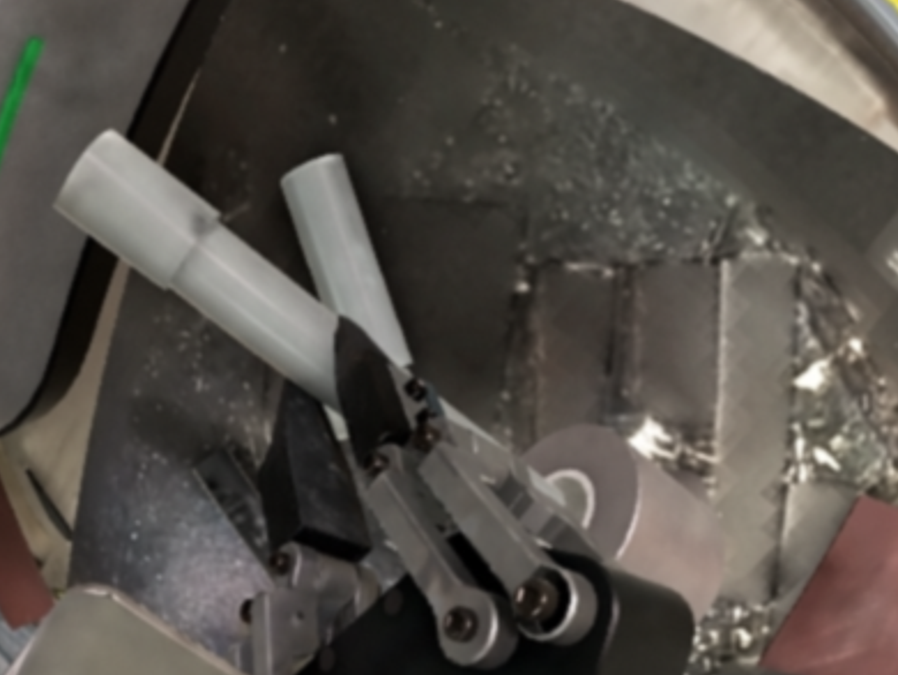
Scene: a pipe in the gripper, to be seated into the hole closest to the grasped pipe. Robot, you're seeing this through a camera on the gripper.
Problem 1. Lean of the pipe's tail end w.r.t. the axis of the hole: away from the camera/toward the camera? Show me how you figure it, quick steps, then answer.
If it were straight, the pipe would be seen about 49° from end-on
It's seen about 58° from end-on
Its tail end leans 58 - 49 = 9° away from the camera, so its leading end points toward the camera
Answer: away
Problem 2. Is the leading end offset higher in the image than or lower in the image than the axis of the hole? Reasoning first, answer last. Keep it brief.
Leading end at x=539, y=517, hole at x=553, y=514
Gap along the axis ≈ 3.9 mm
Pushed straight in, it lands at x=547, y=522
Its miss has a component of 9.6 px down in the image
Scale that way ≈ 3.15 px/mm
Offset = 9.6 / 3.15 = 3.0 mm
Answer: lower
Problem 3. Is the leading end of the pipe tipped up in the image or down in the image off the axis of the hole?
down
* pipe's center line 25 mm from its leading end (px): x=482, y=475
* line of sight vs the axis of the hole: 48 degrees
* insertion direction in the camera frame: [0.66, 0.46, 0.59]
